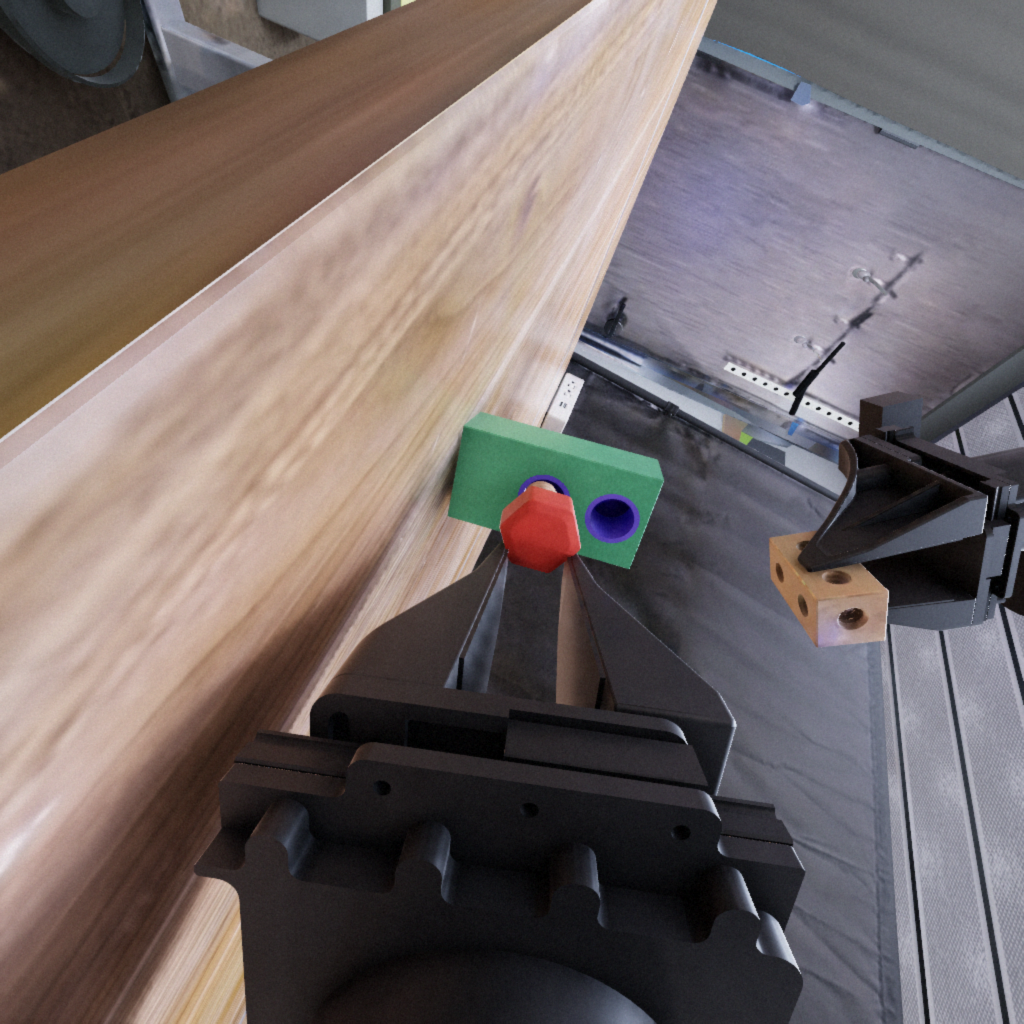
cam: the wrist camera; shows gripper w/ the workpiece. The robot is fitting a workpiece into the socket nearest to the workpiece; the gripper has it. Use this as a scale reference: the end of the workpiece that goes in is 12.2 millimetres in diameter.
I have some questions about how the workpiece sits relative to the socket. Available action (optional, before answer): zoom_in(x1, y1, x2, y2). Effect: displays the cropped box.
zoom_in(430, 400, 590, 560)
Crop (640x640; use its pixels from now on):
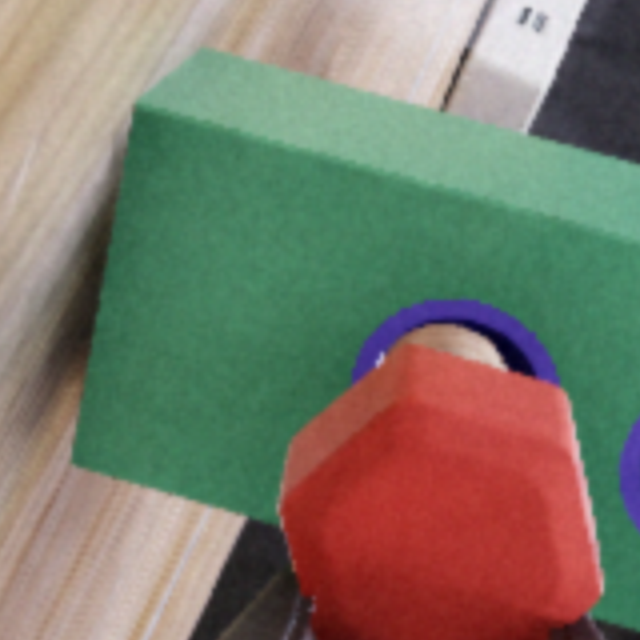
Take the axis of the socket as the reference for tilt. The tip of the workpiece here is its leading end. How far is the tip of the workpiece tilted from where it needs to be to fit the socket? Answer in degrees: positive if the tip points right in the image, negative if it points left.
-8°
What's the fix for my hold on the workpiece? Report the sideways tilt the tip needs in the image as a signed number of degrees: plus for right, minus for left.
8°
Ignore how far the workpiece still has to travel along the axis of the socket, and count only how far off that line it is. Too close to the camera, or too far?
Too close.
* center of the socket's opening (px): (454, 399)
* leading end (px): (442, 381)
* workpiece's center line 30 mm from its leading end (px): (441, 530)
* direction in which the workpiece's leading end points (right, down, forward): [0.06, -0.42, 0.90]
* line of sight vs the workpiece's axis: 23°
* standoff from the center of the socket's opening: 7.2 mm
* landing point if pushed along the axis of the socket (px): (452, 355)
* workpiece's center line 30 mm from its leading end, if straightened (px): (391, 518)
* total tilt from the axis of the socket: 8°
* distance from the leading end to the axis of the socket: 4.6 mm
